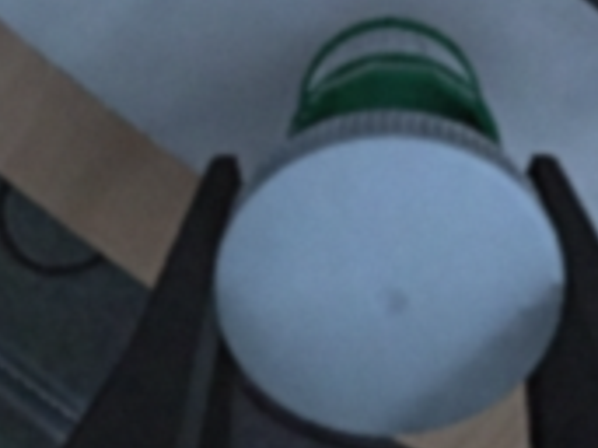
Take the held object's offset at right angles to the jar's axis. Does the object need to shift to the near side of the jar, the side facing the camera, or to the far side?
near
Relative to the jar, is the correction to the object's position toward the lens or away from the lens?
Toward the lens
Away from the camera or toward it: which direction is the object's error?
Away from the camera.
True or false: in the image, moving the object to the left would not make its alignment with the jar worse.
False
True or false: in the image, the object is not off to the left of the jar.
False
